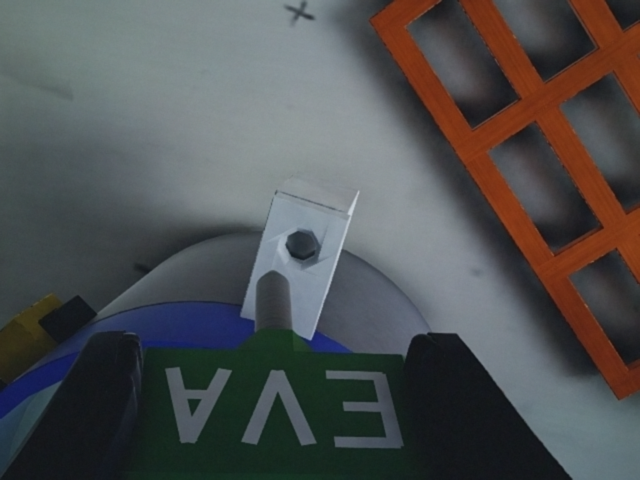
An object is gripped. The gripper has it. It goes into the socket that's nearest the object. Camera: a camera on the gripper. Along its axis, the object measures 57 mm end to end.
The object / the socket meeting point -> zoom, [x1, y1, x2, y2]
[130, 170, 360, 400]
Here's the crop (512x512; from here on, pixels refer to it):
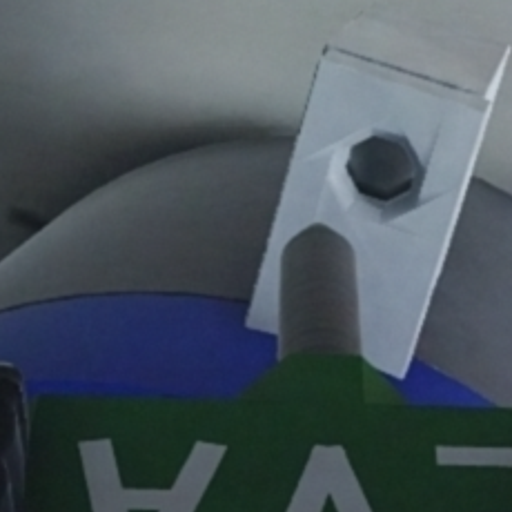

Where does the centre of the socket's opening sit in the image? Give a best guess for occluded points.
(375, 175)

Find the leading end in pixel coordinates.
(317, 233)

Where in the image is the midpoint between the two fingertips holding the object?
(320, 460)

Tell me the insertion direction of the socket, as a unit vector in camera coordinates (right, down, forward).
[0.14, -0.24, 0.96]

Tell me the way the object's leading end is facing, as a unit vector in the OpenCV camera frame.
[-0.07, -0.42, 0.91]

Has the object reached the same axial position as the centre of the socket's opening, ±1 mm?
no

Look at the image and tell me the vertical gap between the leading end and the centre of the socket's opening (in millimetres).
35.2 mm

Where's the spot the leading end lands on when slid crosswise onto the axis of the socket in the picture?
(302, 286)

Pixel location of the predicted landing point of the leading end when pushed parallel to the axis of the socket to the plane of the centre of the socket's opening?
(388, 132)

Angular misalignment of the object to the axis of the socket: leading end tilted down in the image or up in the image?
up

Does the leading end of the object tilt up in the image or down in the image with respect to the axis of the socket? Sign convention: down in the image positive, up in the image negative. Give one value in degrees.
-10

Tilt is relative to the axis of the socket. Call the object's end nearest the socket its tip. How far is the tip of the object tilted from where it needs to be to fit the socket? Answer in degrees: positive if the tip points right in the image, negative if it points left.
-12°

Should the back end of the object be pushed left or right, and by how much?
Left, 12°

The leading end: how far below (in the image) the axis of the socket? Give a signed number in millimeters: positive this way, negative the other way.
-4.6

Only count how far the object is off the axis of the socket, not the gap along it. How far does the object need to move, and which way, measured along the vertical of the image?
4.6 mm toward the bottom
